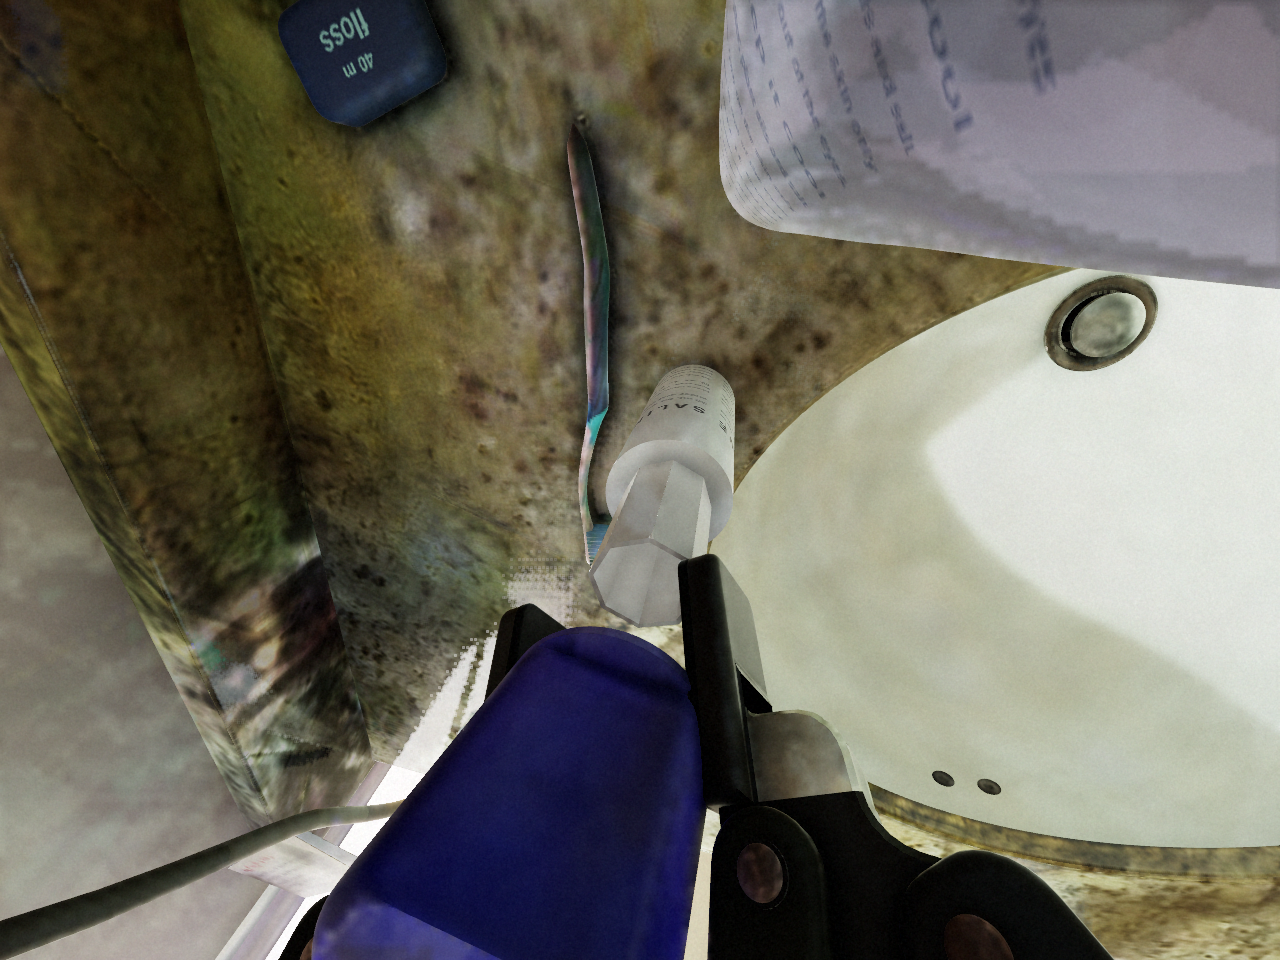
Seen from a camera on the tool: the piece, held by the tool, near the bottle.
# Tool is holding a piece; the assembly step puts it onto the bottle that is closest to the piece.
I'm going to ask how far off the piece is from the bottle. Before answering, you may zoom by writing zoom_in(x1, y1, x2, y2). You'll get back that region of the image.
zoom_in(240, 230, 970, 960)
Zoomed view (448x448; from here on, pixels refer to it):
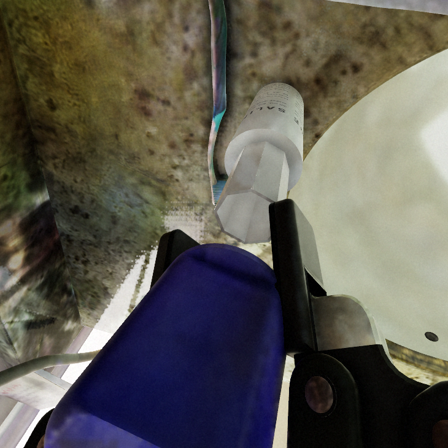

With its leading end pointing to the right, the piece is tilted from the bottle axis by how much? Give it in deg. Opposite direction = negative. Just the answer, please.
+7

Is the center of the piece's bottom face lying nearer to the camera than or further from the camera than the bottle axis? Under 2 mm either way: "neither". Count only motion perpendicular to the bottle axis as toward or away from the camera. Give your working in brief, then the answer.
Leading end at (224, 303), bottle at (247, 218)
Gap along the axis ≈ 27.2 mm
Pushed straight on, it lands at (243, 232)
Its miss has a component of 14.8 px further from the camera
Scale that way ≈ 2.25 px/mm
Offset = 14.8 / 2.25 = 6.6 mm
Answer: Further

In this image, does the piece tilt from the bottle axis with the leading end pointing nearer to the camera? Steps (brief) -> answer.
If it were straight, the piece would be seen about 56° from end-on
It's seen about 43° from end-on
Its tail end leans 56 - 43 = 13° nearer to the camera, so its leading end points further from the camera
Answer: No

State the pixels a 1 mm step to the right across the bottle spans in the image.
3.0

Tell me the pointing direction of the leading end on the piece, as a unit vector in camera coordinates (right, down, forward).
[0.24, -0.21, 0.95]
